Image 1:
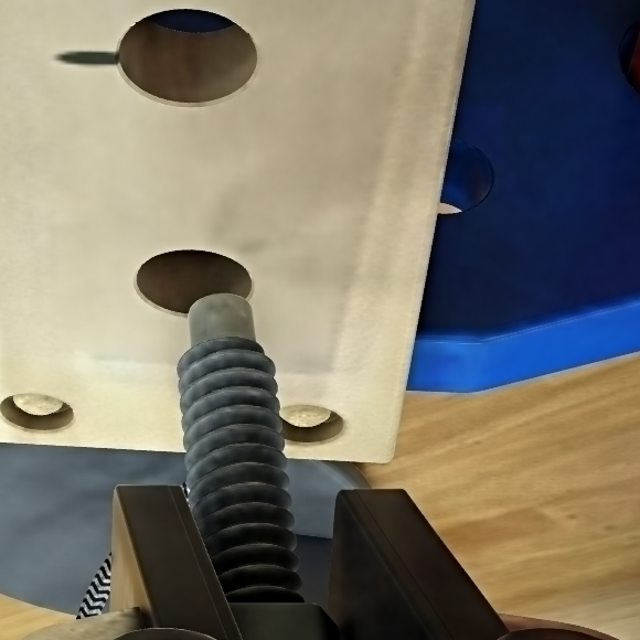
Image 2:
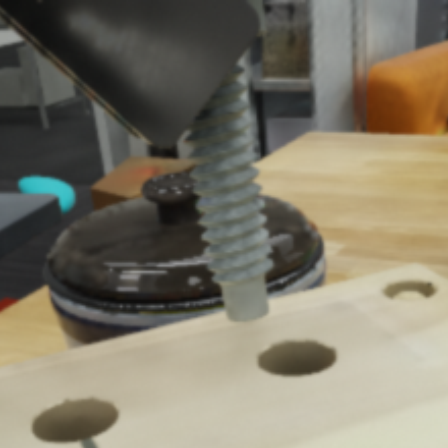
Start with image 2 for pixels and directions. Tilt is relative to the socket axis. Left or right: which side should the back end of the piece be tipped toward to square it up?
Right

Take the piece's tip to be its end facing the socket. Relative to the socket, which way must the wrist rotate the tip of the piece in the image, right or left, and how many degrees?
Left, 4 degrees

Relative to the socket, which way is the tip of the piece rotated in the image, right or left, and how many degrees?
Right, 4 degrees

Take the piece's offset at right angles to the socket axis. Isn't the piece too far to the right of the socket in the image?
No

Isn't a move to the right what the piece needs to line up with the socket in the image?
Yes

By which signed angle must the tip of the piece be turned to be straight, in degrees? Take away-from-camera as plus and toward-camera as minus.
+7°

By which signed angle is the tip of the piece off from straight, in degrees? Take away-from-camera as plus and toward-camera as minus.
-7°
